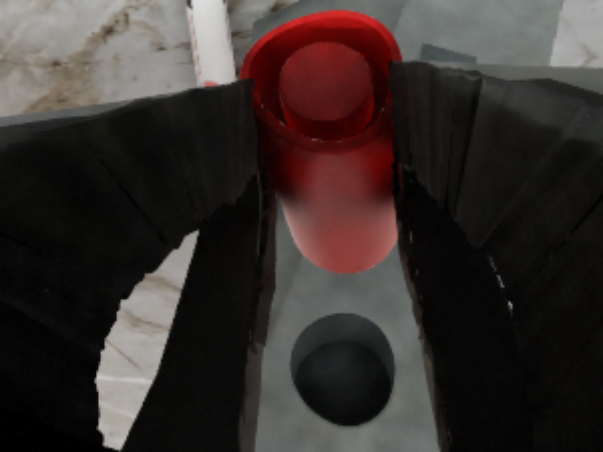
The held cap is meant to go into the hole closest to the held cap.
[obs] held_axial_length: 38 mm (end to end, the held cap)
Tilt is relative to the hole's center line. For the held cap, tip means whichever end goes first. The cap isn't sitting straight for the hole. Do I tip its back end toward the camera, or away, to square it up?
Away

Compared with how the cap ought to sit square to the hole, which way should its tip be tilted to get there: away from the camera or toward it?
Toward it

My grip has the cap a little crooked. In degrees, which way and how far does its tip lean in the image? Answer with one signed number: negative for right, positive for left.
-3°
